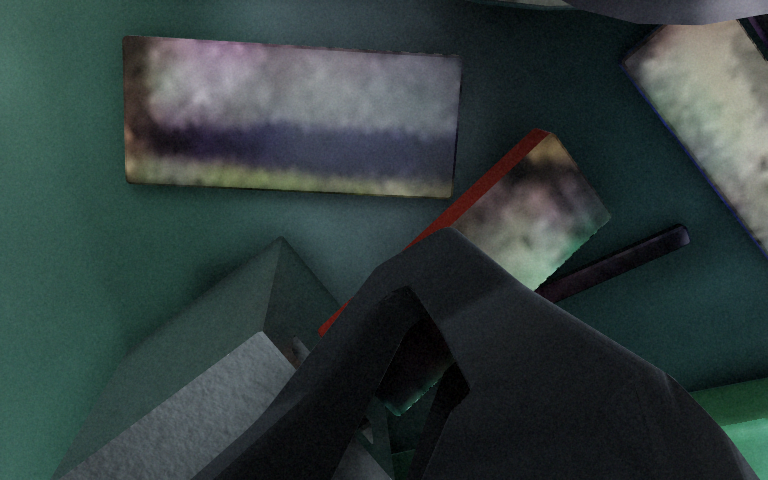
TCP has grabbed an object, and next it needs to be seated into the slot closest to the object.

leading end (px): (357, 375)
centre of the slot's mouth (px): (333, 389)
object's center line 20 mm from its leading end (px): (450, 288)
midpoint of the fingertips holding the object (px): (456, 297)
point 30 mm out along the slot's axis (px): (493, 274)
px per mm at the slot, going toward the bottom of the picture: 6.6
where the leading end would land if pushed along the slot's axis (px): (339, 388)
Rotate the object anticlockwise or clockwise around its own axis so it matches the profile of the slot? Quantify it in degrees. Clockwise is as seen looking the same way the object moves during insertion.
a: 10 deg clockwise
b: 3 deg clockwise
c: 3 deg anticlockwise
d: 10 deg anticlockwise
a
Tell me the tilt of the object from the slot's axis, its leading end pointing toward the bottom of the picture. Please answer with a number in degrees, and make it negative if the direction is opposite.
7
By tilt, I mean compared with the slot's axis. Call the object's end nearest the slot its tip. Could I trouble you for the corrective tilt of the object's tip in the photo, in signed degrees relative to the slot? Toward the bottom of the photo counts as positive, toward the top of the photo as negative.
-7°
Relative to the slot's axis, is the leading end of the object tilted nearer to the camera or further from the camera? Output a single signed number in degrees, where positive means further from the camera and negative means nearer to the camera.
-8
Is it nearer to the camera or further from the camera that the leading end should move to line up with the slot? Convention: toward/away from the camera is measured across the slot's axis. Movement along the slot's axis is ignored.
nearer
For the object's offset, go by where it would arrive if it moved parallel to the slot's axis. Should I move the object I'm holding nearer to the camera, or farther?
I should move it nearer.
